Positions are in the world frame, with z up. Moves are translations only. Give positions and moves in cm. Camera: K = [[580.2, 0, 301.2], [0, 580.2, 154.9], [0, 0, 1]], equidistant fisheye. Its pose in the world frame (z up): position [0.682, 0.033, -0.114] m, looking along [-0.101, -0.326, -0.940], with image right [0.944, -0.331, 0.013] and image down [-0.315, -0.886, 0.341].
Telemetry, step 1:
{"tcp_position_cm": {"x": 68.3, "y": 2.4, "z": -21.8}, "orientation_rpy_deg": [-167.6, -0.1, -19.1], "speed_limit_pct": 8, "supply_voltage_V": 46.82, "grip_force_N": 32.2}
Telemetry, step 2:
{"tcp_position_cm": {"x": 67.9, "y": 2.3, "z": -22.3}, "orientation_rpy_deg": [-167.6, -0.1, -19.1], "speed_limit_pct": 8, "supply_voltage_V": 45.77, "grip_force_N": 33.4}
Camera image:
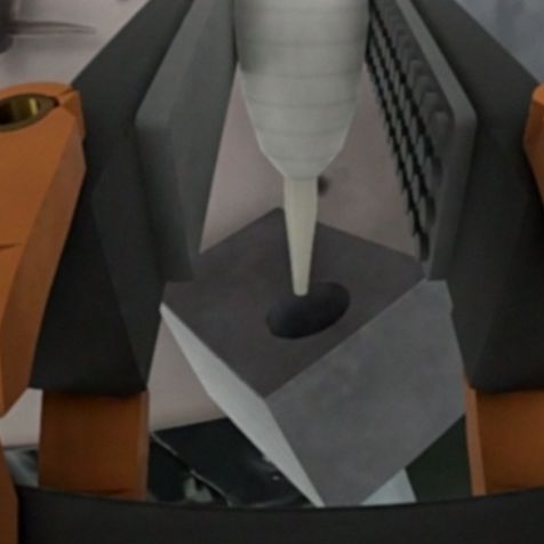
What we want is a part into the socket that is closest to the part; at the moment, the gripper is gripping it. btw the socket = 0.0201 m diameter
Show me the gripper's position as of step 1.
{"x": 68.3, "y": 2.4, "z": -21.8}

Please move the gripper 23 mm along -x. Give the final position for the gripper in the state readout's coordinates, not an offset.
{"x": 65.6, "y": 2.3, "z": -22.3}

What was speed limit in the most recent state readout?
8%

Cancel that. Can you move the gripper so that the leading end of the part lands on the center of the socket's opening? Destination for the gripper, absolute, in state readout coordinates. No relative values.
{"x": 67.9, "y": 1.9, "z": -22.2}
